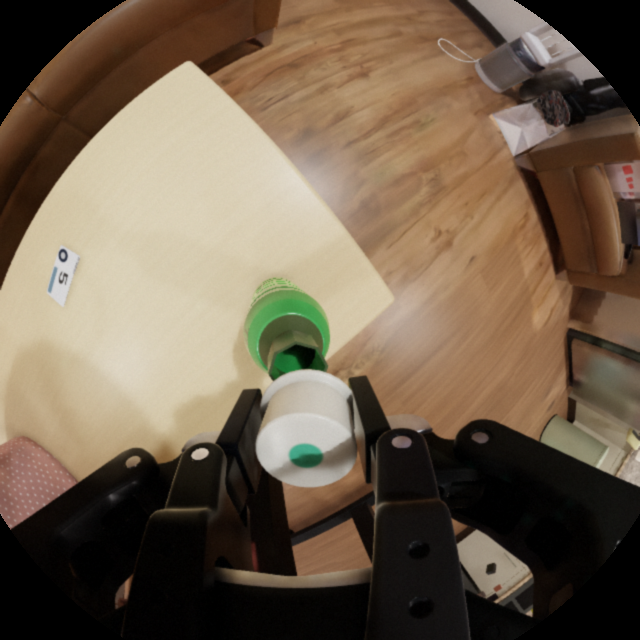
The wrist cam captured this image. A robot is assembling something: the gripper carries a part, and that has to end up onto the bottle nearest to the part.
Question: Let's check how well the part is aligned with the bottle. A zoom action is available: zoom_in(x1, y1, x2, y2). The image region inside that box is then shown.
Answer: zoom_in(190, 300, 380, 490)
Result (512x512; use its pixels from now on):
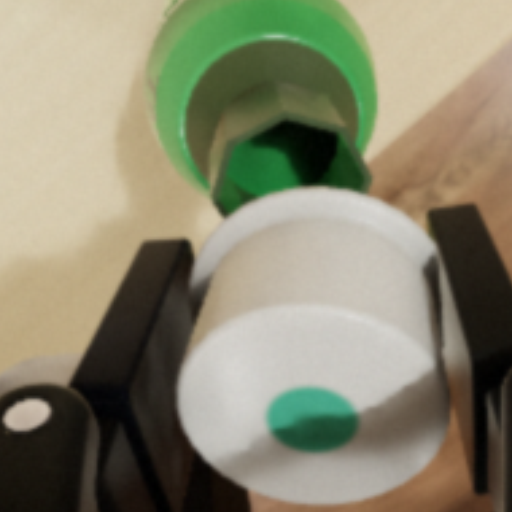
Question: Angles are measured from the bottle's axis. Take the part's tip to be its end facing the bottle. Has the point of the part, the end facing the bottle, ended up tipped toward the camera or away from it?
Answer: Away from it
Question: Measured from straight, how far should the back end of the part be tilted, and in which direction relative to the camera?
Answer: 4°, away from the camera
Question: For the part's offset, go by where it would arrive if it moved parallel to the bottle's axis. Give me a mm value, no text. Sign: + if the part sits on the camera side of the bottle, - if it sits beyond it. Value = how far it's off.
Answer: -2
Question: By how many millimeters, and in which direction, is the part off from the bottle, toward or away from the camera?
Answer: 2 mm away from the camera
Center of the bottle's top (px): [292, 189]
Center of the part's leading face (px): [321, 305]
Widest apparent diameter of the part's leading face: 262 px
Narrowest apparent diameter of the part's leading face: 217 px
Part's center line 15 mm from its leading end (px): [315, 373]
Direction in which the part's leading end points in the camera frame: [0.01, -0.22, 0.98]
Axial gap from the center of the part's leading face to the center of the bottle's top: 34 mm
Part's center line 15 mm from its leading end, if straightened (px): [342, 373]
